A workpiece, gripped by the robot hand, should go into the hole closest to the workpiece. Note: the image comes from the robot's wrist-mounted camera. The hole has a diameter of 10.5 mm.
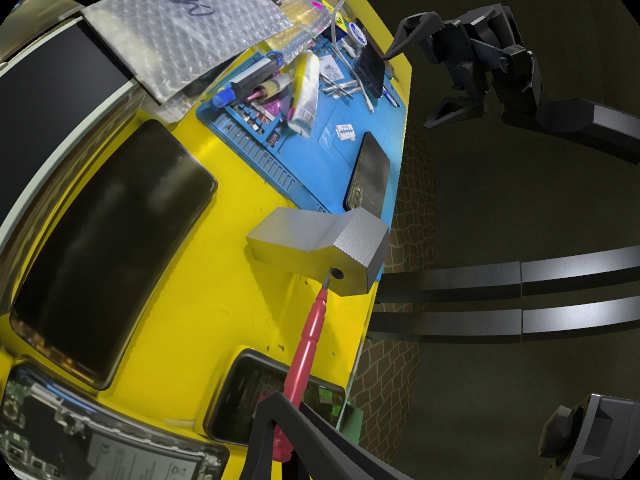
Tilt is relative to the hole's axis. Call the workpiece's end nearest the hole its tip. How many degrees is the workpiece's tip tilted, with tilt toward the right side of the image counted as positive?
-15°
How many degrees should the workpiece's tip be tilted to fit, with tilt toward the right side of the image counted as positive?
15°
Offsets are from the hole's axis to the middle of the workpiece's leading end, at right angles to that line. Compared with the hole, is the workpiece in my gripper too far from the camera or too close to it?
It's too close to the camera.
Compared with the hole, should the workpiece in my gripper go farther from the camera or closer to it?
It should go farther from the camera.
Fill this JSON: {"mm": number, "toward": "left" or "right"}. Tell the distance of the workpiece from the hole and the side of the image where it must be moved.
{"mm": 6.1, "toward": "right"}
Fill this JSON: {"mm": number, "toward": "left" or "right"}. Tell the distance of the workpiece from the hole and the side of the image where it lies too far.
{"mm": 6.1, "toward": "left"}
